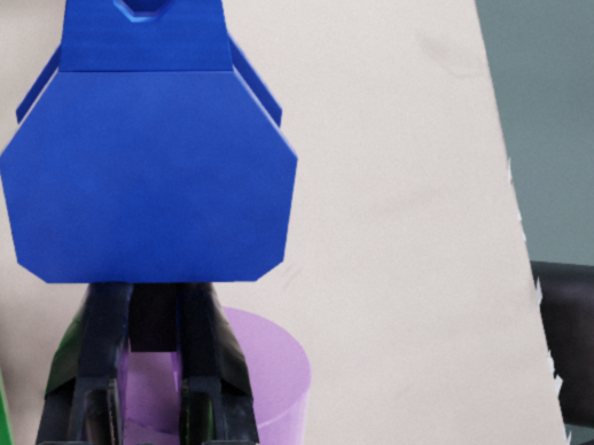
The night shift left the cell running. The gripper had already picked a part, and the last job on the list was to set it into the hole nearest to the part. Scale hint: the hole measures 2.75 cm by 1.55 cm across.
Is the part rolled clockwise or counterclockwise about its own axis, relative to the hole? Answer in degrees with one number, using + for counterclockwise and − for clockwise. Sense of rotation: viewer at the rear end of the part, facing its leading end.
-5
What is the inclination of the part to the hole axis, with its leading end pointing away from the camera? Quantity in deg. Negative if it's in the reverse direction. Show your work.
If it were straight, the part would be seen about 58° from end-on
It's seen about 47° from end-on
Its rear end leans 58 - 47 = 11° towards the camera, so its leading end points away from the camera
Answer: 11
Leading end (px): (153, 320)
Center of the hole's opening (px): (199, 359)
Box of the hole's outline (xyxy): [167, 331, 235, 392]
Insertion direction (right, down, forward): [0.00, 0.87, 0.50]
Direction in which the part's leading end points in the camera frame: [-0.01, 0.75, 0.66]
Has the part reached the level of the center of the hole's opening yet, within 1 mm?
No
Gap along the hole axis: 12.8 mm
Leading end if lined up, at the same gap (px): (200, 321)
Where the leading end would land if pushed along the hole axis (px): (154, 359)
